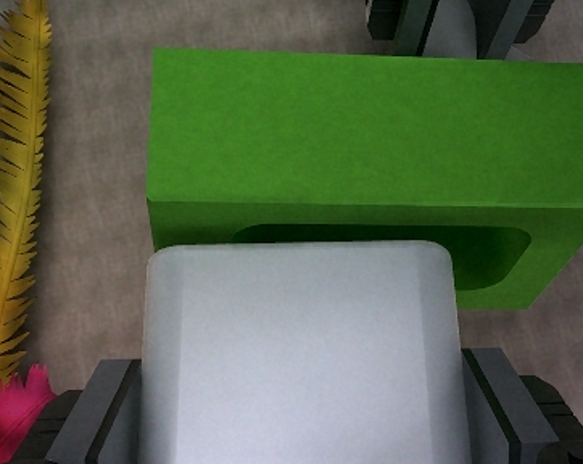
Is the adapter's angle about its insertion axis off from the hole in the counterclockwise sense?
Yes.
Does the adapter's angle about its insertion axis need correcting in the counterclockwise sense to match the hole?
No.
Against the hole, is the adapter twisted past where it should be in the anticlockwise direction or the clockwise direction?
anticlockwise
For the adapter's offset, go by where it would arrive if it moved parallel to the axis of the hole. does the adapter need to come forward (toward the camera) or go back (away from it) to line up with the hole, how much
back, 3.9 mm
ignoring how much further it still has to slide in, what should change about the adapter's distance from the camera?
make it farther
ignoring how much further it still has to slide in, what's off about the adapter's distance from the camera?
it's too close
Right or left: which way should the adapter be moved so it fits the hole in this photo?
right
